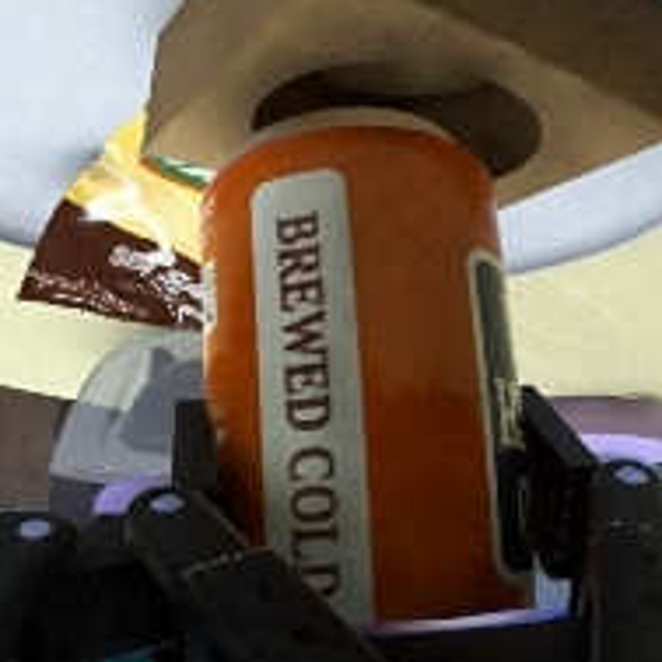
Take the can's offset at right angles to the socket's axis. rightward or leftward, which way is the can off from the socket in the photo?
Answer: leftward

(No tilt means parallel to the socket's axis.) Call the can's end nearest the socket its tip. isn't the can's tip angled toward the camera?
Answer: no

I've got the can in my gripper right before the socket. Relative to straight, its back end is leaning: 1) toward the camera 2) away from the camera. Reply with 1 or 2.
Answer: 1

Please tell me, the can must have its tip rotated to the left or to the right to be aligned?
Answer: To the right.

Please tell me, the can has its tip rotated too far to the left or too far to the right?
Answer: Too far to the left.

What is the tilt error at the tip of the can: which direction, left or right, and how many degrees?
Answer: Left, 8°
